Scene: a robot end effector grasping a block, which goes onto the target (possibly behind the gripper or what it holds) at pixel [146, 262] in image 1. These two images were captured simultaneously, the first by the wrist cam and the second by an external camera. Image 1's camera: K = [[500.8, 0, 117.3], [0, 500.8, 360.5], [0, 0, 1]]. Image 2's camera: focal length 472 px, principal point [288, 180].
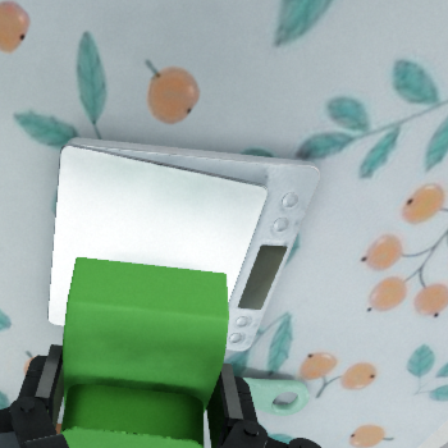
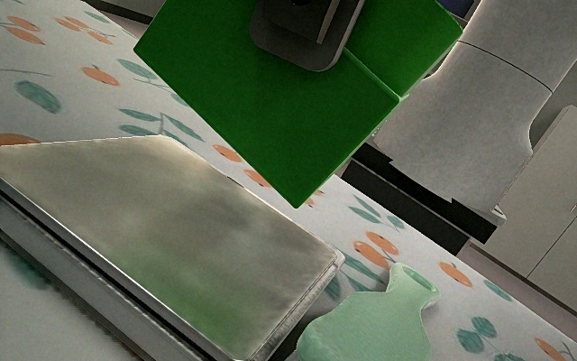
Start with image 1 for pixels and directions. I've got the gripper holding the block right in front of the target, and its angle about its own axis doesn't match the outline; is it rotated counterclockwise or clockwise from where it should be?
It's rotated 4° counterclockwise from where it should be.
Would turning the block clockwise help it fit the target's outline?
Yes.
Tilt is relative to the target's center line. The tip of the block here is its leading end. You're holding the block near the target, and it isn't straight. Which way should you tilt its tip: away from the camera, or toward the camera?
away
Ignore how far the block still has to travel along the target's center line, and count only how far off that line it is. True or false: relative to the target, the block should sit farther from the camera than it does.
False
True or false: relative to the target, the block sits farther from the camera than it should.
True
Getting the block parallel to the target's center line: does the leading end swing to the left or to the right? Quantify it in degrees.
2° left
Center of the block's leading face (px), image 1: [143, 315]
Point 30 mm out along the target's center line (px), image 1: [145, 294]
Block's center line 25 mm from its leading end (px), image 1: [139, 359]
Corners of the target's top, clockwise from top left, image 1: [59, 143], [274, 182], [211, 351], [45, 325]
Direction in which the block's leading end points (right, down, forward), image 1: [0.09, -0.79, 0.60]
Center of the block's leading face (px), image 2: [252, 120]
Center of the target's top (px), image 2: [190, 211]
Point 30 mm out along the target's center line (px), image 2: [226, 140]
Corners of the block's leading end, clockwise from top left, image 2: [130, 49], [223, 60], [338, 169], [295, 210]
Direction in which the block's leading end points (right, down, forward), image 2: [-0.64, 0.69, 0.33]
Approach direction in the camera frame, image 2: [-0.48, 0.83, 0.30]
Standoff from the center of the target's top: 40.6 mm
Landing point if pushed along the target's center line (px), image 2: [200, 219]
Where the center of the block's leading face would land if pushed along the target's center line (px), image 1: [144, 270]
